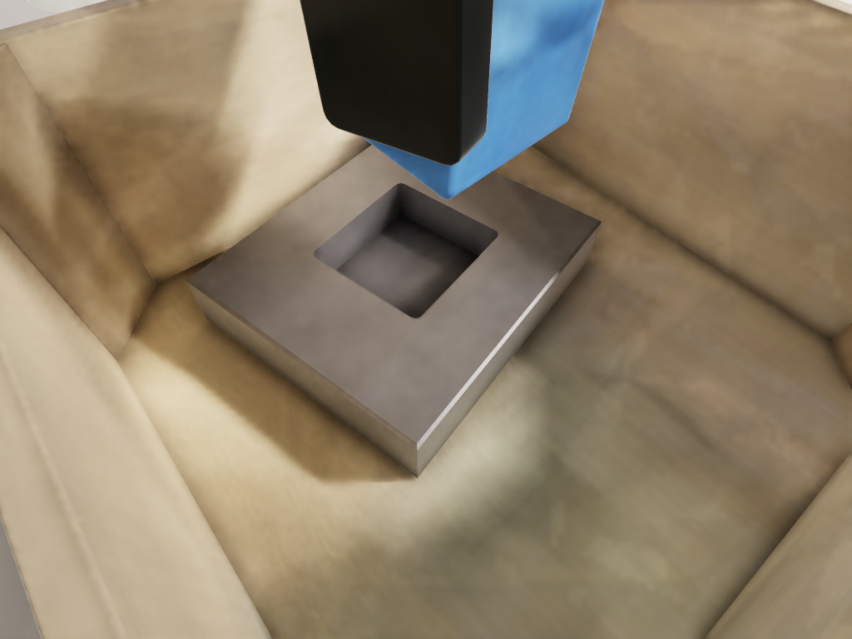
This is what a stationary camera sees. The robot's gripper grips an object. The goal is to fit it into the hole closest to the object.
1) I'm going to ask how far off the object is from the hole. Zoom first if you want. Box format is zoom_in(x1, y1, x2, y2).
zoom_in(160, 0, 640, 480)
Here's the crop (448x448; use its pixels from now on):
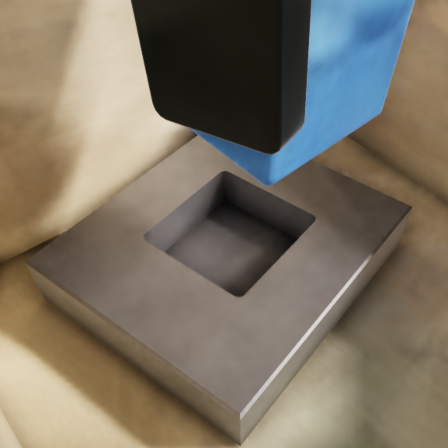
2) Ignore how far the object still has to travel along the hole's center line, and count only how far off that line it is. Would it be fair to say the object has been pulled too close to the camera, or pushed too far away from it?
pulled
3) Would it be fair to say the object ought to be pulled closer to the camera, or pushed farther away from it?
pushed
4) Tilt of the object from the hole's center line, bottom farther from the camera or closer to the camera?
farther
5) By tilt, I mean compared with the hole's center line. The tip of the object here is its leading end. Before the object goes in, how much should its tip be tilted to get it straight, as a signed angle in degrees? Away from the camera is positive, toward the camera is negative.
-3°
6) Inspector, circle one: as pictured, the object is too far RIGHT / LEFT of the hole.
Right
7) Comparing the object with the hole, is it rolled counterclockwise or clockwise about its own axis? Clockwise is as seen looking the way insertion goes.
clockwise
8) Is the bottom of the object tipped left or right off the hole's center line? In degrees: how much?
1° left
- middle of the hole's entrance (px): (231, 227)
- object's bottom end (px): (271, 112)
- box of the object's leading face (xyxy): [157, 50, 383, 192]
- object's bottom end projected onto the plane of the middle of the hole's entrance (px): (264, 232)
